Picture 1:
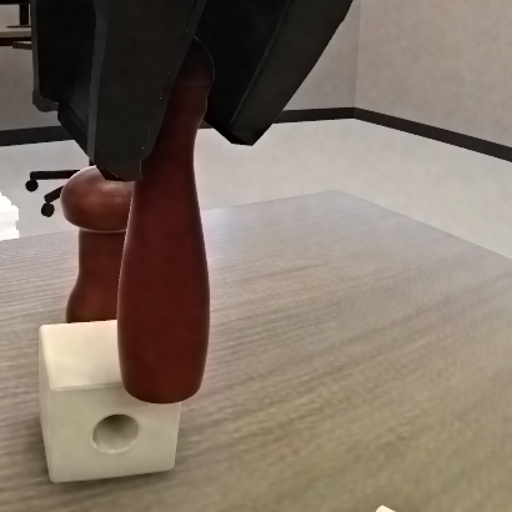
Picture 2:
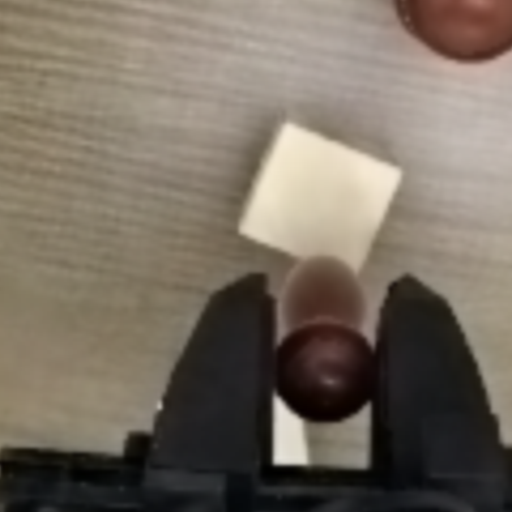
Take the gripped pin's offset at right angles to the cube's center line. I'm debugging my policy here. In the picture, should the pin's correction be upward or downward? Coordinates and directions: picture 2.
Upward
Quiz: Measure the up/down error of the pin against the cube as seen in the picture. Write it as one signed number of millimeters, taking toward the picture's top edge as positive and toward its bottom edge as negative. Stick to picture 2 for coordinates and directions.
-20 mm
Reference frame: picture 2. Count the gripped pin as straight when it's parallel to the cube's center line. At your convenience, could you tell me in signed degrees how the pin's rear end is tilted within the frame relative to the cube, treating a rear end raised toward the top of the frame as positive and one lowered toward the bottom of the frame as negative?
+2.8°
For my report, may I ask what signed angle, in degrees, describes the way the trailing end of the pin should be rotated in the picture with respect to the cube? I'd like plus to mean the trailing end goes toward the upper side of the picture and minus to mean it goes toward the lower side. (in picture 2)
-2.8°
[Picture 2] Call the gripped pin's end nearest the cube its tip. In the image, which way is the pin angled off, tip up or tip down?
Tip down
